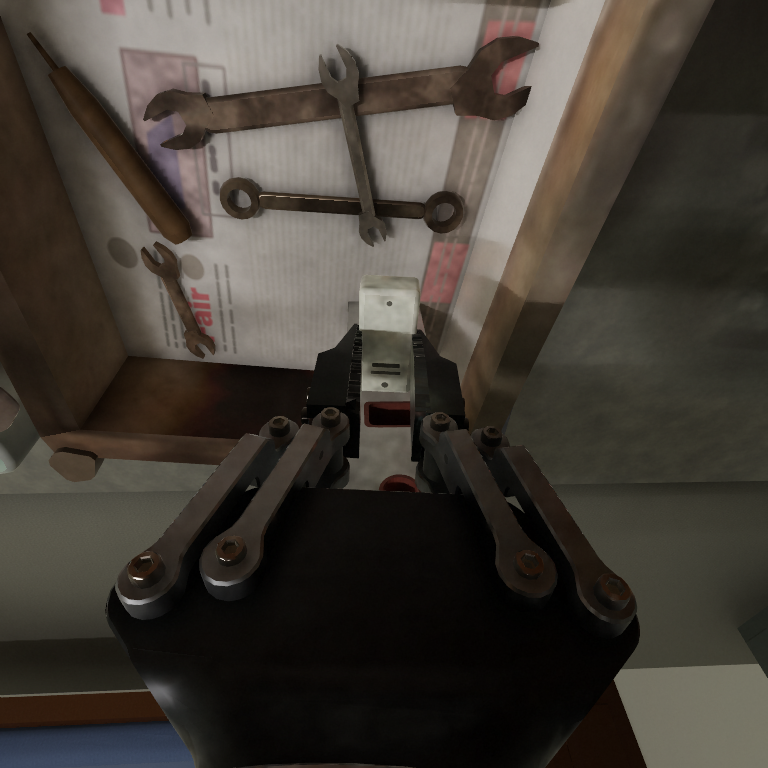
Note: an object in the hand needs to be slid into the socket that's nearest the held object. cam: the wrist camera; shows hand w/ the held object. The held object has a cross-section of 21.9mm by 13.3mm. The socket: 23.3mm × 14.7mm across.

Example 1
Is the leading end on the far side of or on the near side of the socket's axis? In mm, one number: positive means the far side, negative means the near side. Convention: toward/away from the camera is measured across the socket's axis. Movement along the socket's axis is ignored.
-6.0
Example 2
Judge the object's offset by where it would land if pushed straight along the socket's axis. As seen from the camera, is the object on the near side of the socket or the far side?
near
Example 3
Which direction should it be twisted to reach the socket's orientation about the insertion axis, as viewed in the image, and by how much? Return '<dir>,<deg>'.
counterclockwise,4
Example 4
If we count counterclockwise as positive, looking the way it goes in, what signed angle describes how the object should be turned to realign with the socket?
4°
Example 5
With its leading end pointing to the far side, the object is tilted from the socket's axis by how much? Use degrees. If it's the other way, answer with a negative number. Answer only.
-1
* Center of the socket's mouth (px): (393, 414)
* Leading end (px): (384, 383)
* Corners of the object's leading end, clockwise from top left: (360, 373), (409, 375), (409, 394), (358, 392)
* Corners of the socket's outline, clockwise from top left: (368, 403), (416, 403), (419, 424), (369, 425)
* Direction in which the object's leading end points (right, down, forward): [-0.04, 0.77, 0.64]
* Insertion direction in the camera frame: [-0.04, 0.76, 0.65]
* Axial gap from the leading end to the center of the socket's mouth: 23.6 mm
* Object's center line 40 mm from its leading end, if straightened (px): (388, 301)
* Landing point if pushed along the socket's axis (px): (382, 422)
